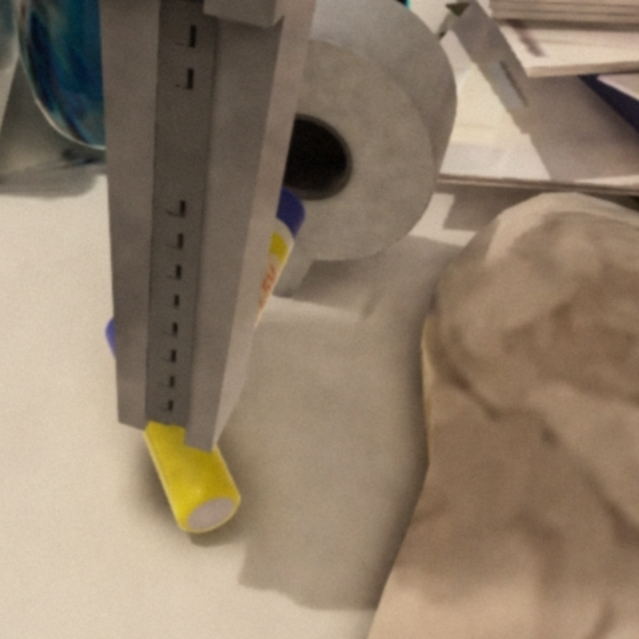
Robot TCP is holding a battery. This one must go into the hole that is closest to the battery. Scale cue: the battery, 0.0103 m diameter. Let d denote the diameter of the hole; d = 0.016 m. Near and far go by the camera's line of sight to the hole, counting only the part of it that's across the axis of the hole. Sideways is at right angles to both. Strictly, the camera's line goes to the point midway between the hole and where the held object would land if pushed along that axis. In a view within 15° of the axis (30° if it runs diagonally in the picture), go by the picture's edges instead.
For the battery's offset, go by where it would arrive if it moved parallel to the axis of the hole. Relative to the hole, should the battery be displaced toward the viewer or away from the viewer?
Toward the viewer

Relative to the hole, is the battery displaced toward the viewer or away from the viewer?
Away from the viewer

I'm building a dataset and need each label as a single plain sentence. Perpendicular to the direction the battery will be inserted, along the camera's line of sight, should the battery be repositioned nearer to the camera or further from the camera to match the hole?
It should be repositioned nearer to the camera.

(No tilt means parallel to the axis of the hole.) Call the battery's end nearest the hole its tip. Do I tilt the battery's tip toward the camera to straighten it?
No.

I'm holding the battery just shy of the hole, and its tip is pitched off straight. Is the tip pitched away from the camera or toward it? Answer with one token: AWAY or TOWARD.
TOWARD

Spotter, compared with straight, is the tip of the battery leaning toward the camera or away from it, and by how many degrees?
Toward the camera, 6°
